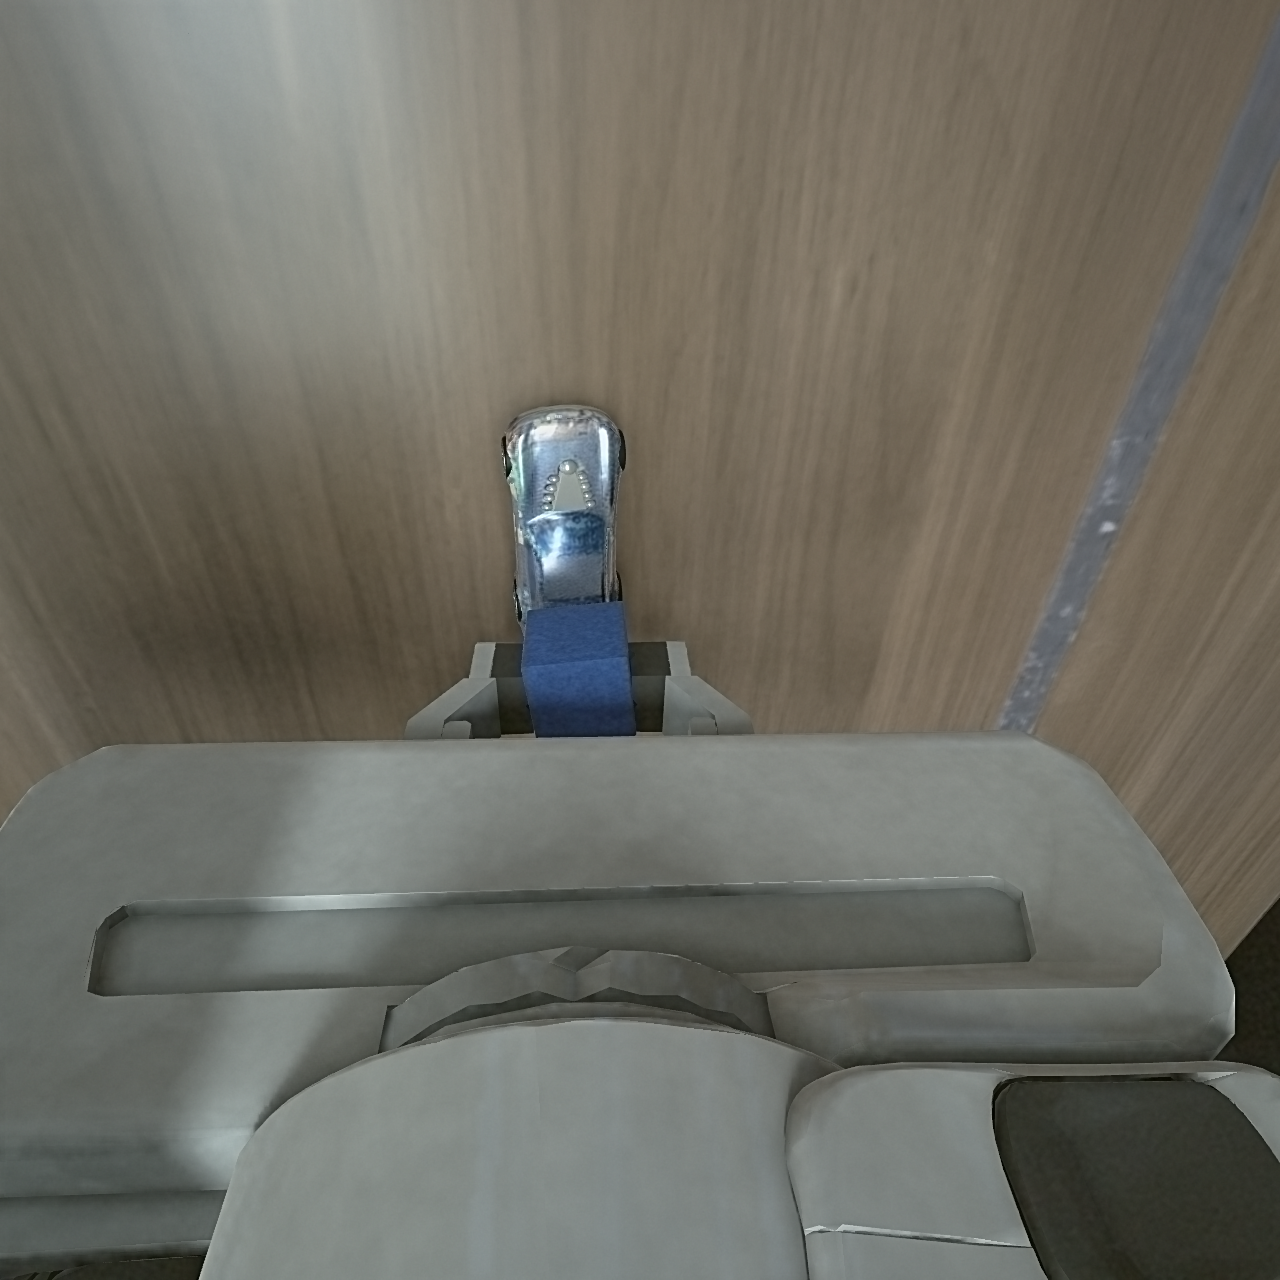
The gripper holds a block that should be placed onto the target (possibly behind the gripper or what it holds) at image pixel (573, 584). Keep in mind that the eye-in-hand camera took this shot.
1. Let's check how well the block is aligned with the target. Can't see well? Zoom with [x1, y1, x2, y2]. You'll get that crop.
[490, 520, 700, 730]
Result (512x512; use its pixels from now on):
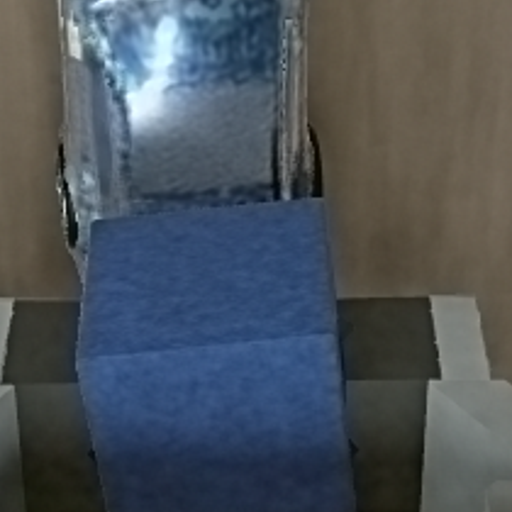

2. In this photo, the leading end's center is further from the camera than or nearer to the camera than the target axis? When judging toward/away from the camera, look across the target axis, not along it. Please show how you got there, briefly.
Leading end at x=221, y=301, target at x=202, y=156
Gap along the axis ≈ 25.9 mm
Pushed straight on, it lands at x=186, y=172
Its miss has a component of 11.2 px further from the camera
Scale that way ≈ 6.98 px/mm
Offset = 11.2 / 6.98 = 1.6 mm
Answer: further

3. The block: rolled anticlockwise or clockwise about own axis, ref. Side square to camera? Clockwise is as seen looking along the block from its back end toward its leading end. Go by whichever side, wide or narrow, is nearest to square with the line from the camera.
anticlockwise

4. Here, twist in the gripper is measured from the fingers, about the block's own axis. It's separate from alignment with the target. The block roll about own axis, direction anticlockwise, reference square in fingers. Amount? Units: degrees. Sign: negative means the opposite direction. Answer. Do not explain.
7

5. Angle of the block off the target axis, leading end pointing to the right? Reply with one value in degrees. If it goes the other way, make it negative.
9

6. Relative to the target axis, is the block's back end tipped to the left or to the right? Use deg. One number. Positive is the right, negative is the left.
-9

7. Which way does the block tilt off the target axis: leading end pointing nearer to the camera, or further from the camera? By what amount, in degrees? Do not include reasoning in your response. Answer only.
3° further

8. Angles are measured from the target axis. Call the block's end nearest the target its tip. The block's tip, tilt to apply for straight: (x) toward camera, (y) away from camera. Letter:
x

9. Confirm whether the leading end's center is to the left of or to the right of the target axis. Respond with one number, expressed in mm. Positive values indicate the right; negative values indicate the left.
-2.3
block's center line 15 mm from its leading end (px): x=221, y=386
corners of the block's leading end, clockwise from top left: x=89, y=217, x=324, y=193, x=345, y=378, x=125, y=401
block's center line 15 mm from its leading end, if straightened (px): x=245, y=387
